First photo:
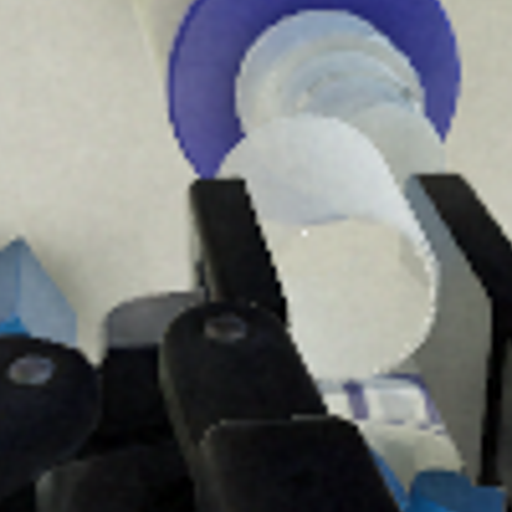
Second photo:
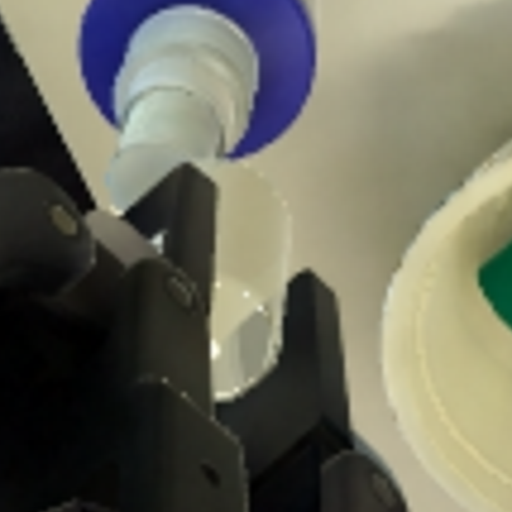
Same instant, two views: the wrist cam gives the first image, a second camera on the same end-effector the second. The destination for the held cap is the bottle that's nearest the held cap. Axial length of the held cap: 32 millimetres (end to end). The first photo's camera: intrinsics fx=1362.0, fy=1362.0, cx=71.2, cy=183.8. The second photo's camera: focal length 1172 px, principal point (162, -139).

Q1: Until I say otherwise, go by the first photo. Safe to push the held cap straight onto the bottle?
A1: No. Tilt the held cap's back end 4 degrees up in the image, pivoting on its leading end. Shift the held cap 0.011 m right and 0.004 m up in the image. Then guide it straight on.
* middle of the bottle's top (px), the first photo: (382, 166)
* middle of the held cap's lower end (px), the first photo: (300, 201)
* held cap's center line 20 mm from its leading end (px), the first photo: (329, 260)
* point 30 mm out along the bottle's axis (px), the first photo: (440, 237)
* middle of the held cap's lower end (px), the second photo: (218, 225)
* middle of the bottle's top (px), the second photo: (155, 187)
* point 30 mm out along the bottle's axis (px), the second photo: (124, 297)
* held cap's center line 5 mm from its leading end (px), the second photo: (216, 240)
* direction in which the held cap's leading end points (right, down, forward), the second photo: [0.11, -0.22, 0.97]
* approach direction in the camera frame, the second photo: [0.15, -0.27, 0.95]
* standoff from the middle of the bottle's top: 0.002 m
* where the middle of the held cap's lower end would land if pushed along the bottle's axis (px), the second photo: (219, 218)
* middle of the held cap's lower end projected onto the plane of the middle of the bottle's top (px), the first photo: (298, 197)
